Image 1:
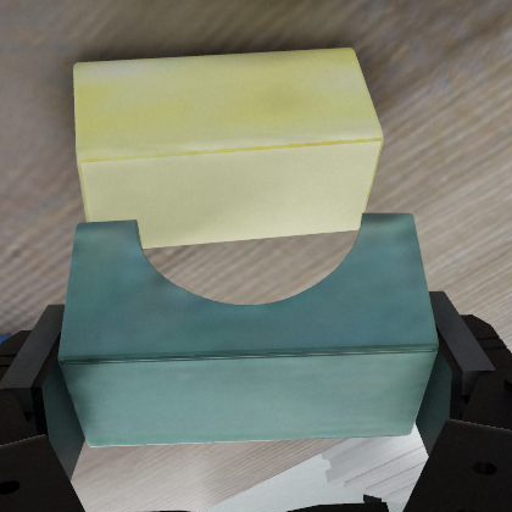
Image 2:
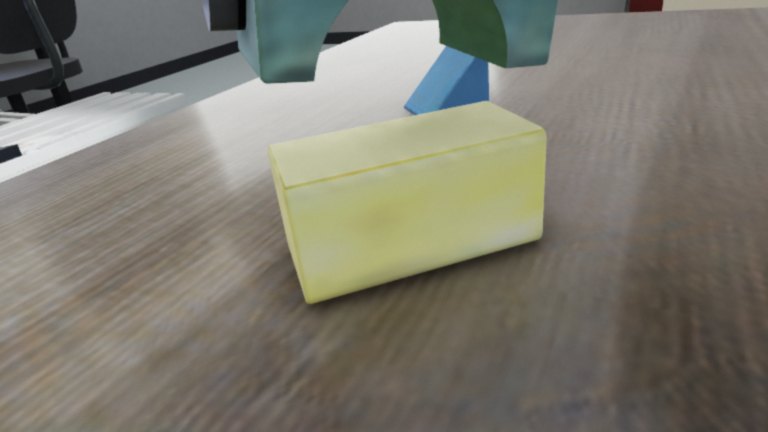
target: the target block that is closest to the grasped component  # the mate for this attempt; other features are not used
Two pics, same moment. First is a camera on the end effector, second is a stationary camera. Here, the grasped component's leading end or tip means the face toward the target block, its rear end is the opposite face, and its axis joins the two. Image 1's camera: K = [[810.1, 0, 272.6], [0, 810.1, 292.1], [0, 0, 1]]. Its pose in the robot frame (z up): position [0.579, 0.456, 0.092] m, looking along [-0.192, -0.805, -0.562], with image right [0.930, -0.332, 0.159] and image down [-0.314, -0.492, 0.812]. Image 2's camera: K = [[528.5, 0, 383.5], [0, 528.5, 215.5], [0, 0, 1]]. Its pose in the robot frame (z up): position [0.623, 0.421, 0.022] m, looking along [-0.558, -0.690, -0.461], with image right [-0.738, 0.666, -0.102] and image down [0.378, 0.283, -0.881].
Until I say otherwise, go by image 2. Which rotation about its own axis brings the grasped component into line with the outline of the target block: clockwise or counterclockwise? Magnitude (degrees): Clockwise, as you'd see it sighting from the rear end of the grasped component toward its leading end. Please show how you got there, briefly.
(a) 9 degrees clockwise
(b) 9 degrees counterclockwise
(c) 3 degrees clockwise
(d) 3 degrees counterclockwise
Across its leading end, its midline runs from [248, 66] to [511, 52]
Matched to the target block, that would run from [247, 65] to [515, 53]
So it's rolled about 3° counterclockwise
Answer: c

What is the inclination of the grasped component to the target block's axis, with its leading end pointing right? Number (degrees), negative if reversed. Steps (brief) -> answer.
Leading end at [391, 58]
10 mm back along its center line: [393, 9]
If it were straight, that would be at [387, 9]
The difference has a component of 6.3 px right
At about 4.84 px/mm, that's 6.3 / 4.84 = 1.3 mm
Its rear end leans asin(1.3 / 10) = 7° that way, so its leading end points left
Answer: -7

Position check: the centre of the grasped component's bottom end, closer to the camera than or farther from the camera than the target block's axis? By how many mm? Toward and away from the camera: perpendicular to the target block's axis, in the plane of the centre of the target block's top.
0.0 mm

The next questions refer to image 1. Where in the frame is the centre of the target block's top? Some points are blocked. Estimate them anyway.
[232, 200]

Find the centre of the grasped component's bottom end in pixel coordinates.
[245, 268]

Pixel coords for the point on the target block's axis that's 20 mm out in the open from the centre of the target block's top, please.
[246, 278]

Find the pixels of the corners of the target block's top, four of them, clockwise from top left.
[71, 161], [386, 138], [364, 233], [91, 257]

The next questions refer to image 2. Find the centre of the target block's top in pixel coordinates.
[400, 136]

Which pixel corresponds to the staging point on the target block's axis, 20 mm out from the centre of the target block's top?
[392, 46]

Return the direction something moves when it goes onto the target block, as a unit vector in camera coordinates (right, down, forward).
[0.10, 0.88, 0.46]

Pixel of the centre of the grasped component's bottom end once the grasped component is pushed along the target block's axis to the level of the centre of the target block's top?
[399, 136]

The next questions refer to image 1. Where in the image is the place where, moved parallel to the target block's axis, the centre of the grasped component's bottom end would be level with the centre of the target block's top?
[233, 200]

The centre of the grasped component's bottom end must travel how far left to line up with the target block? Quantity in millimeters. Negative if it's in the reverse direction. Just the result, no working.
0.3
